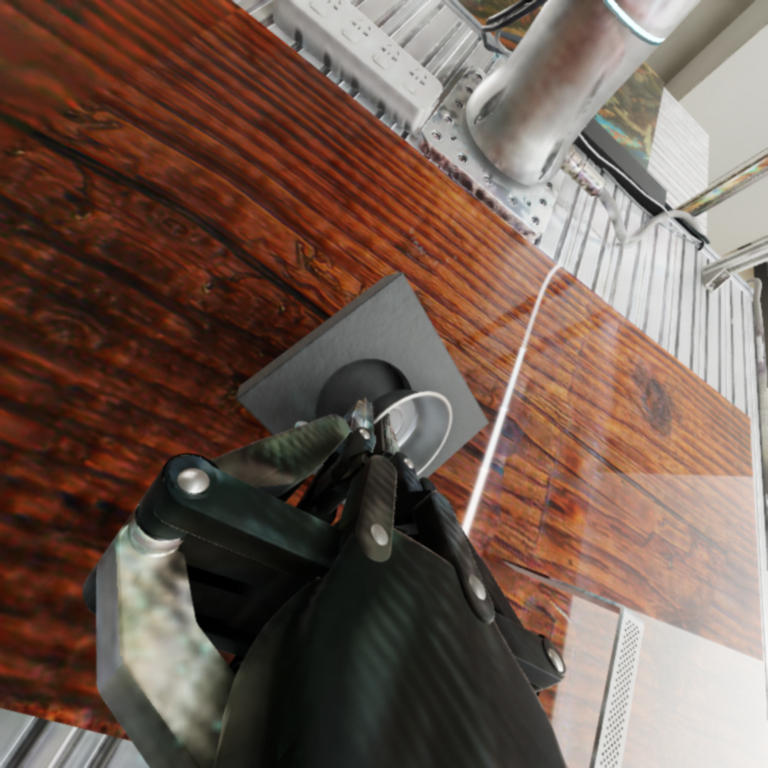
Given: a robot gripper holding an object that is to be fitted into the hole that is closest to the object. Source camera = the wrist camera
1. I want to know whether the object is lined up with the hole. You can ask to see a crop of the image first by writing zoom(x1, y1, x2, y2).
zoom(250, 310, 450, 510)
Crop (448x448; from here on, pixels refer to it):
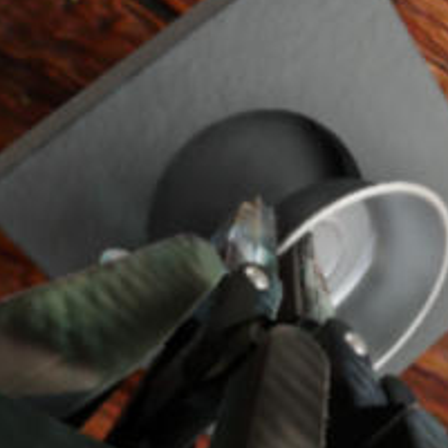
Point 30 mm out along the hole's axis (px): (298, 258)
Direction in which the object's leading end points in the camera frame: [-0.55, -0.49, 0.68]
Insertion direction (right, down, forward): [-0.35, -0.24, 0.91]
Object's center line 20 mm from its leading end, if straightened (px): (329, 287)
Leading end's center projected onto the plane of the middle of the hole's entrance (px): (287, 245)
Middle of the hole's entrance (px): (262, 222)
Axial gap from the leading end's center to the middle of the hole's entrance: 12 mm

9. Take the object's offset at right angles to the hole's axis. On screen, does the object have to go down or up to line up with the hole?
Up

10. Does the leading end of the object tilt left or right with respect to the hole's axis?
Left

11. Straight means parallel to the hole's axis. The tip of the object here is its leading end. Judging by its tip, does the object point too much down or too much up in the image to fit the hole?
up

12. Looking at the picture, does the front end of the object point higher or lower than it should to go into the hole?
higher
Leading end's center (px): (302, 260)
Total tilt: 23°
